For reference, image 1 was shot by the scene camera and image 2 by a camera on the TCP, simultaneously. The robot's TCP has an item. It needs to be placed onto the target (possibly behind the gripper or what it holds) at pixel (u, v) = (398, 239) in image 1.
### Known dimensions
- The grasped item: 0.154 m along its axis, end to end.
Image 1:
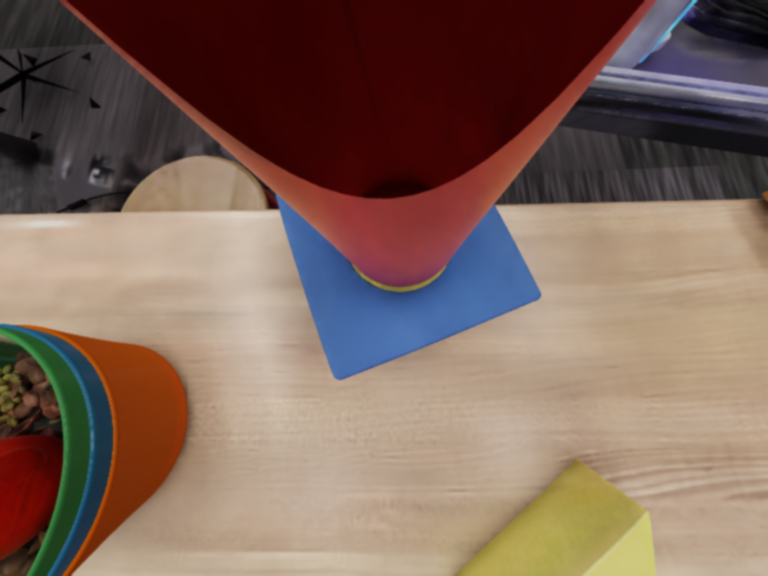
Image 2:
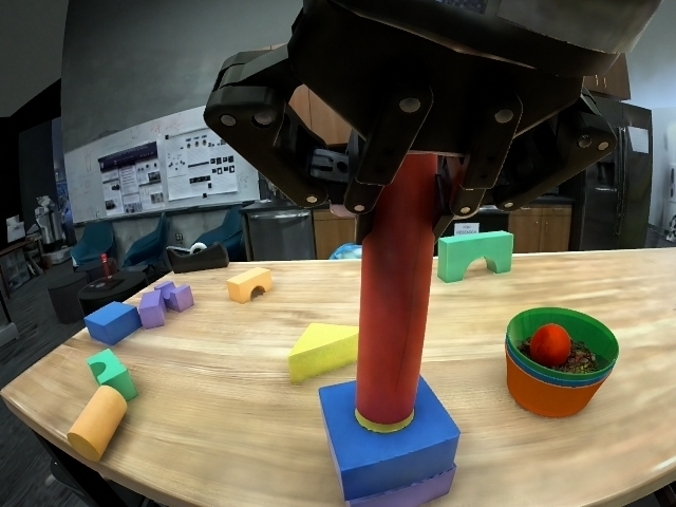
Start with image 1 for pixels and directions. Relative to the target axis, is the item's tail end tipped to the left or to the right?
left
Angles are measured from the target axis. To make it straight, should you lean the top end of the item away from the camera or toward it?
away
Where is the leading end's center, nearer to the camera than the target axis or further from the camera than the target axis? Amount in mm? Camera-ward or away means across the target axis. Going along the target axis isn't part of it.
0.2 mm further
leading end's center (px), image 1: (399, 232)
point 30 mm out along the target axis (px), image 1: (403, 186)
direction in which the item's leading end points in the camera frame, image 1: [0.10, 0.15, 0.98]
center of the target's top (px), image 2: (384, 410)
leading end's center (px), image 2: (384, 404)
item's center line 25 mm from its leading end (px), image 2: (388, 374)
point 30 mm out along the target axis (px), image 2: (385, 375)
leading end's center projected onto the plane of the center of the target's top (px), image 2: (384, 410)
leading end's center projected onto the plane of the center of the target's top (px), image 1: (398, 239)
